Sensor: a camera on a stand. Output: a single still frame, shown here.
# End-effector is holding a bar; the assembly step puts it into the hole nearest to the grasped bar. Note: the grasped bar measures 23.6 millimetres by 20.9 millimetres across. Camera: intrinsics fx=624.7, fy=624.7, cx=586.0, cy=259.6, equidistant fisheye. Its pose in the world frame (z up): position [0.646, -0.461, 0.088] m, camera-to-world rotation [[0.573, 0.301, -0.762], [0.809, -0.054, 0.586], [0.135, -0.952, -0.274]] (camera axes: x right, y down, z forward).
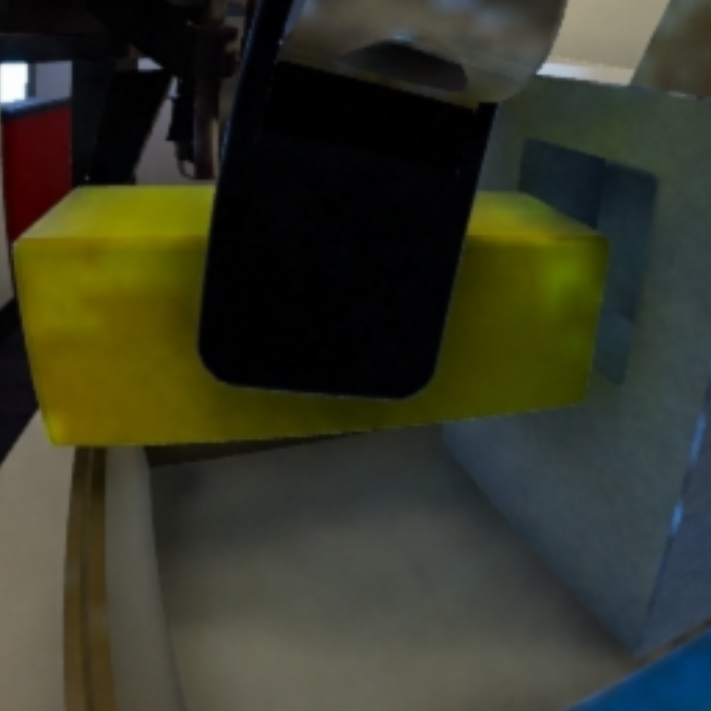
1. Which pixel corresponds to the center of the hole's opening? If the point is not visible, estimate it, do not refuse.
(568, 251)
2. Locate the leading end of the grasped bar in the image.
(554, 290)
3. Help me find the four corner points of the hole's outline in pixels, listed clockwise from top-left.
(524, 135), (659, 174), (622, 390), (505, 305)
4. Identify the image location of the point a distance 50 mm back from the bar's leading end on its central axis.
(140, 303)
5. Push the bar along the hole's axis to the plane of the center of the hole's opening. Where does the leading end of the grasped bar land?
(564, 289)
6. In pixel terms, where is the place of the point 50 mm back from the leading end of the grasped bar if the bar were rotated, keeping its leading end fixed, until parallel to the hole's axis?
(135, 330)
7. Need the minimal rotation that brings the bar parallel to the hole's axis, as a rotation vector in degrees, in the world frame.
[1, 0, 7]
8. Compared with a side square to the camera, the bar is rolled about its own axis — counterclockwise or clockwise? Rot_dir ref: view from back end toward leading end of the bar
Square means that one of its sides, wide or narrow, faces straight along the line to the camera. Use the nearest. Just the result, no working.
Clockwise
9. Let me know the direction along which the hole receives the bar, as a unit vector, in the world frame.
[-0.01, 1.00, 0.00]
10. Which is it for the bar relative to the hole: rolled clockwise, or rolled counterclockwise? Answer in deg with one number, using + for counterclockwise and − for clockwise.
0
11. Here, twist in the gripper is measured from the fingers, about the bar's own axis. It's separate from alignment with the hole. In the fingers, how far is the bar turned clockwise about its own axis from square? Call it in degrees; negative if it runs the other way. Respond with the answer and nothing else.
2
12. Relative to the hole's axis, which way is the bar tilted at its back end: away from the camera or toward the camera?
Away
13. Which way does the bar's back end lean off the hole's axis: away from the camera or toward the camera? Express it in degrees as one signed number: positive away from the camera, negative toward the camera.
6
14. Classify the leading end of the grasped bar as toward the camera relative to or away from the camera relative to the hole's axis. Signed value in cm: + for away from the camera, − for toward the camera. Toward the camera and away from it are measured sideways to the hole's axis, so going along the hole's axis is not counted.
0.2
